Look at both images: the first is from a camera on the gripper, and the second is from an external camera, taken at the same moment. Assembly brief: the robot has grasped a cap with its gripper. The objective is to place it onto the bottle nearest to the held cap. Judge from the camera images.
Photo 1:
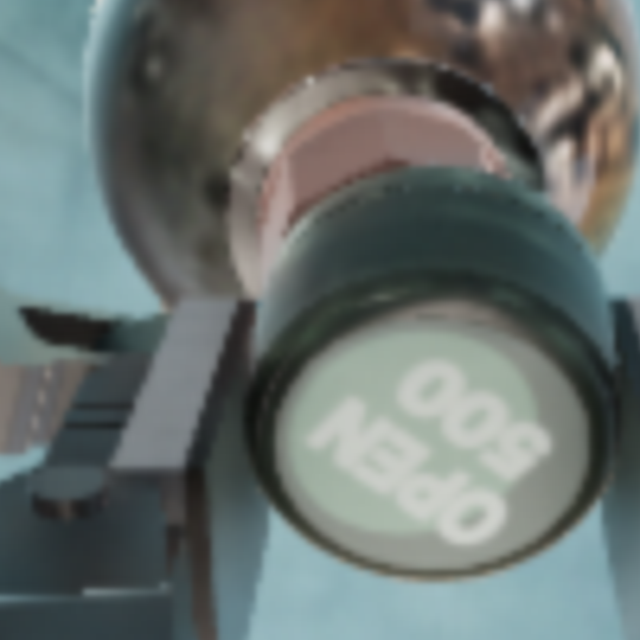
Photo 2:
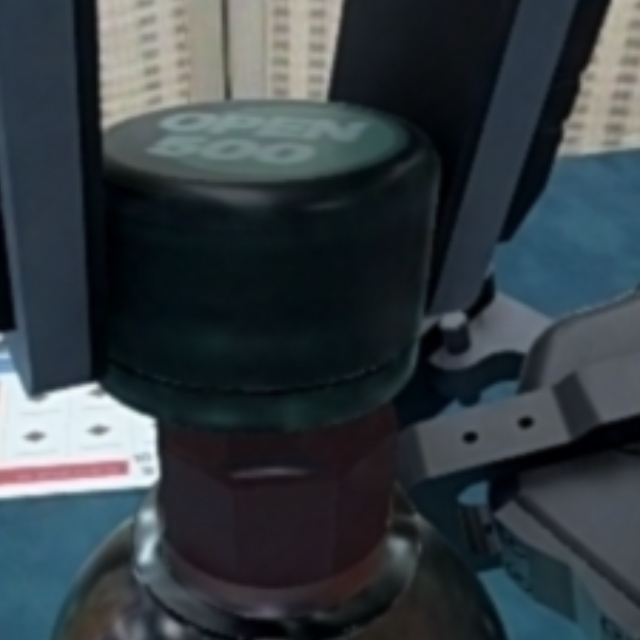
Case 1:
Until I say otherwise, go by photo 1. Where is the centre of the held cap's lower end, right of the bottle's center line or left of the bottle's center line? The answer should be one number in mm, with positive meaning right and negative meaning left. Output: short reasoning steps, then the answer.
Leading end at (435, 316), bottle at (402, 288)
Gap along the axis ≈ 7.0 mm
Pushed straight on, it lands at (427, 285)
Its miss has a component of 24.8 px right
Scale that way ≈ 11.28 px/mm
Offset = 24.8 / 11.28 = 2.2 mm
Answer: +2.2

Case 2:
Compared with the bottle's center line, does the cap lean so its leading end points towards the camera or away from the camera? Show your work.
Leading end at (435, 316)
10 mm back along its center line: (434, 383)
If it were straight, that would be at (447, 366)
The difference has a component of 14.0 px away from the camera
At about 11.12 px/mm, that's 14.0 / 11.12 = 1.3 mm
Its rear end leans asin(1.3 / 10) = 7° that way, so its leading end points towards the camera
Answer: towards

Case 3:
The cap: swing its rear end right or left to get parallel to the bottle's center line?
right
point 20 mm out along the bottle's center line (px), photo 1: (423, 386)
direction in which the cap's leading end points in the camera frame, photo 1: [0.00, -0.48, 0.88]
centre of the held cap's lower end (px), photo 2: (249, 353)
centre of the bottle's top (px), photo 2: (271, 404)
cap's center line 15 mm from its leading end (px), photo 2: (252, 186)
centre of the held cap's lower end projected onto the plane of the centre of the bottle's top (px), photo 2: (251, 412)

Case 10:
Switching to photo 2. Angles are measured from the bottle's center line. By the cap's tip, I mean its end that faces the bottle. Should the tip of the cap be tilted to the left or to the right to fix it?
The tip should be tilted to the right.

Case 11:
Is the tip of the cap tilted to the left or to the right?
The tip is tilted to the left.
